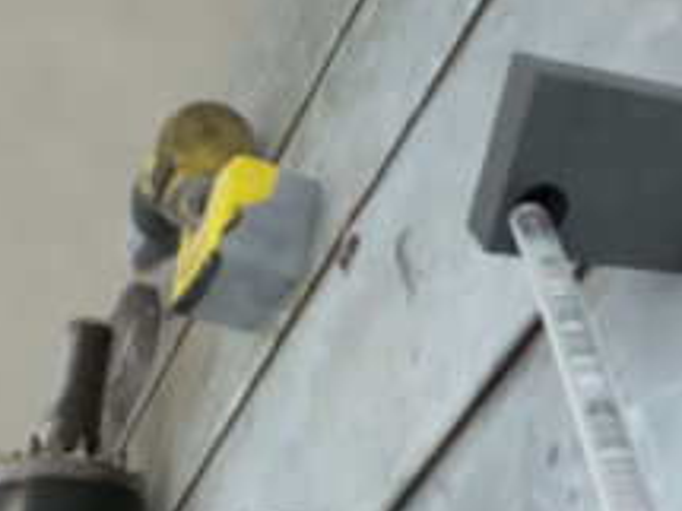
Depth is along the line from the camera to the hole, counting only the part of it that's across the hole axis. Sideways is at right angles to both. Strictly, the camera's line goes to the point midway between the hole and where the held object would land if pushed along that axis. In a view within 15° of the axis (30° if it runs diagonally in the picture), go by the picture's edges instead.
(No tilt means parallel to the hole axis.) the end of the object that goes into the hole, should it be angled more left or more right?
left

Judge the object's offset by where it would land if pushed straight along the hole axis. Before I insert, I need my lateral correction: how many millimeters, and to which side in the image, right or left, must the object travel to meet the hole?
3.5 mm, right
